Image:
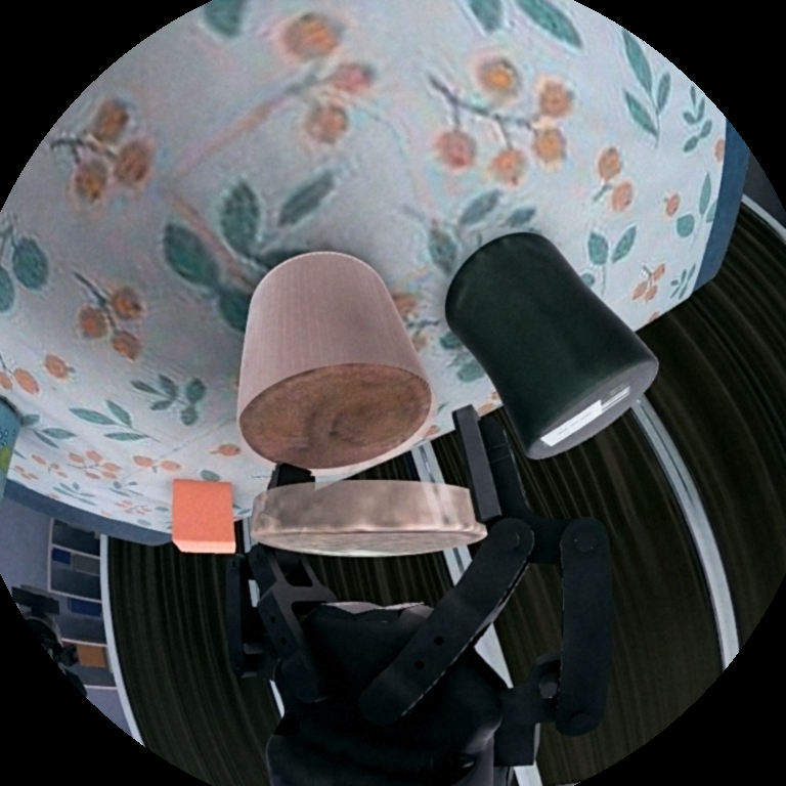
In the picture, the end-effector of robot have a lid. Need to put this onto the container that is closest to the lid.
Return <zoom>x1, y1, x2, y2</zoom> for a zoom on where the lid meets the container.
<zoom>210, 230, 560, 580</zoom>
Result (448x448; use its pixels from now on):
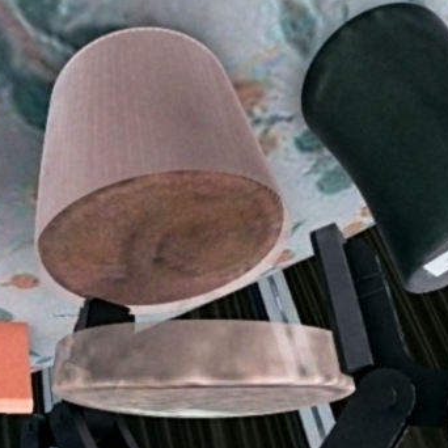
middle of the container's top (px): [165, 254]
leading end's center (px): [203, 365]
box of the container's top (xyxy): [40, 167, 283, 306]
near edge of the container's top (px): [147, 170]
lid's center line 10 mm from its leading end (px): [204, 400]
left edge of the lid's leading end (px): [65, 360]
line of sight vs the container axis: 60 deg
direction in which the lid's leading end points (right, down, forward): [-0.04, -0.81, 0.58]
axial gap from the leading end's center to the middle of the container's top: 33.4 mm
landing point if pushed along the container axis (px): [179, 264]
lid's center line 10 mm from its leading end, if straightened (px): [212, 399]

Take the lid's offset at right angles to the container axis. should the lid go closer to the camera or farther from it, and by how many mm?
closer to the camera, 7.8 mm

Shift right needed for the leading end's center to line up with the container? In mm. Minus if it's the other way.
-3.7

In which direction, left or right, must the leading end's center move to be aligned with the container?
left

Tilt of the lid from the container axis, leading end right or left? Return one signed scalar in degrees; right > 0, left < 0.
12

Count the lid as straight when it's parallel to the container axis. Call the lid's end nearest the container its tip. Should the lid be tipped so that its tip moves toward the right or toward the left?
Its tip should move toward the left.

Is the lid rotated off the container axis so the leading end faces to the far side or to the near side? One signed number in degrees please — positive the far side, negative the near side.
-1

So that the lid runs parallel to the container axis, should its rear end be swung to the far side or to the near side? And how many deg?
1 deg to the near side
